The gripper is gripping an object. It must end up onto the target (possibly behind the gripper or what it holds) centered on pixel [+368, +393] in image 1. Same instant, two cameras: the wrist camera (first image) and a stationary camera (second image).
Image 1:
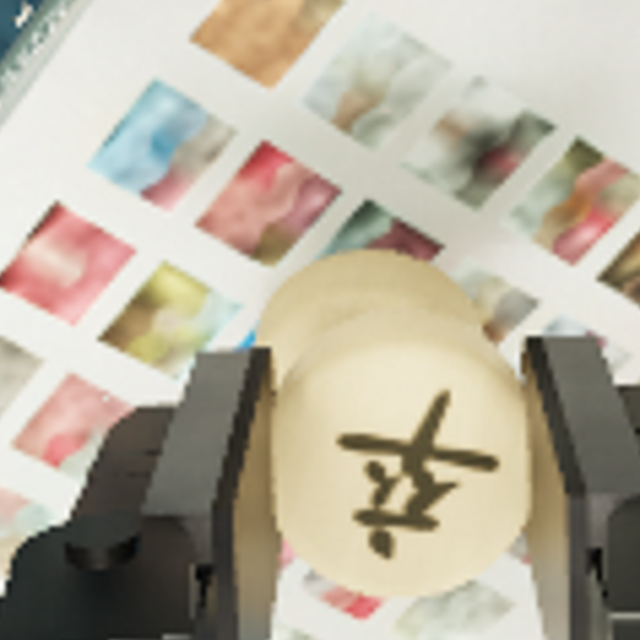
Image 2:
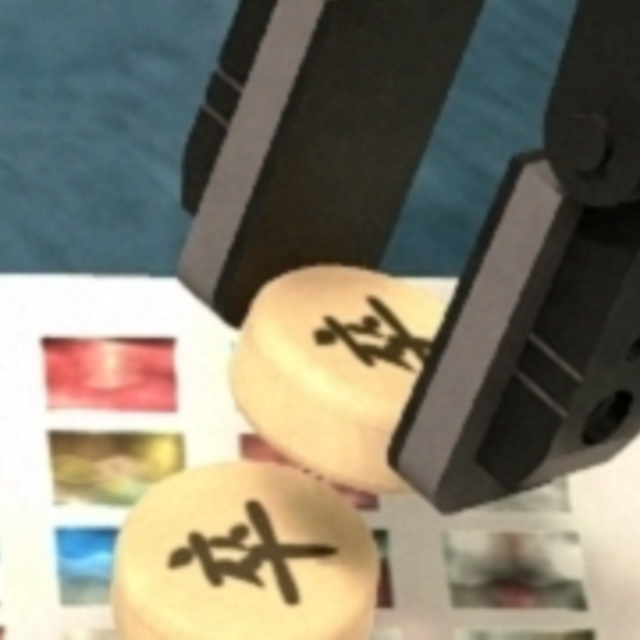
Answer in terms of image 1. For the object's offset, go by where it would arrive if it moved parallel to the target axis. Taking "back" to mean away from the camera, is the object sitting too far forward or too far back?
too far forward

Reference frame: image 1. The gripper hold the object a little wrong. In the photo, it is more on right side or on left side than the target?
Right side

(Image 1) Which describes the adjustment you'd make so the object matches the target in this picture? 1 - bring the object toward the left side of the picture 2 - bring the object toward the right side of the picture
1

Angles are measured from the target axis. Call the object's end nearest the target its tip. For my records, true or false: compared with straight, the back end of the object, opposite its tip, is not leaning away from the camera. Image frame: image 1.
True

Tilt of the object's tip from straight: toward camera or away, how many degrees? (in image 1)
Away, 20°
